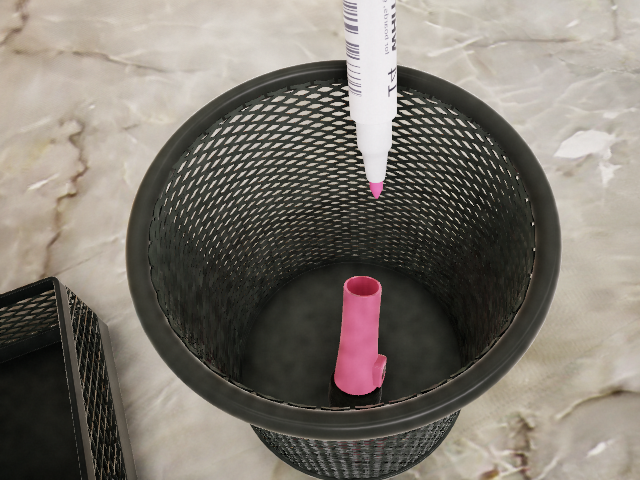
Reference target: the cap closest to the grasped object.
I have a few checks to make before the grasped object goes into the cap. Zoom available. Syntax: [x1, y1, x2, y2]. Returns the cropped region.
[260, 0, 560, 300]
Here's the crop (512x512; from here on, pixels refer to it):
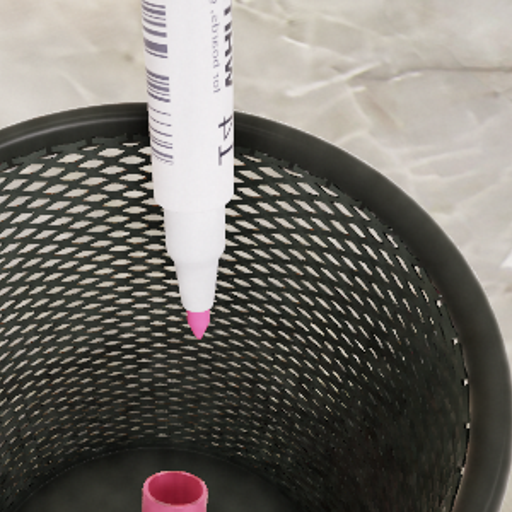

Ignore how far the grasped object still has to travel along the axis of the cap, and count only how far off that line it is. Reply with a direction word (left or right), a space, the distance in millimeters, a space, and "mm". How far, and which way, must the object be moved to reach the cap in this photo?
left 2.0 mm

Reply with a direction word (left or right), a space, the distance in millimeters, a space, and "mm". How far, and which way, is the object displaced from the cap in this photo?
right 2.0 mm

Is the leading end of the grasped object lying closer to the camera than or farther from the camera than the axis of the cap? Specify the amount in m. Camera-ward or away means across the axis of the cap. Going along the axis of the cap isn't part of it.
farther, 0.0014 m

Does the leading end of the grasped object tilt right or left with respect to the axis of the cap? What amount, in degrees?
right, 5 deg

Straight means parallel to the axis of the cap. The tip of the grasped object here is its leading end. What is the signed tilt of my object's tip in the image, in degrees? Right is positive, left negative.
5°

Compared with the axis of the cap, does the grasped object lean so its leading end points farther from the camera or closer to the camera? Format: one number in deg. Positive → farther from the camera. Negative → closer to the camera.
+11
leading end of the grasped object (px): (199, 337)
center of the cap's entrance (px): (175, 488)
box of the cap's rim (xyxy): [147, 472, 203, 505]
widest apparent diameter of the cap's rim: 56 px
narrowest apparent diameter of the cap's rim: 32 px
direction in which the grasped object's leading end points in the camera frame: [0.10, 0.76, 0.65]
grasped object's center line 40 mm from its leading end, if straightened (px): (220, 62)
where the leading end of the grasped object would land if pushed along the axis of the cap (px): (187, 484)
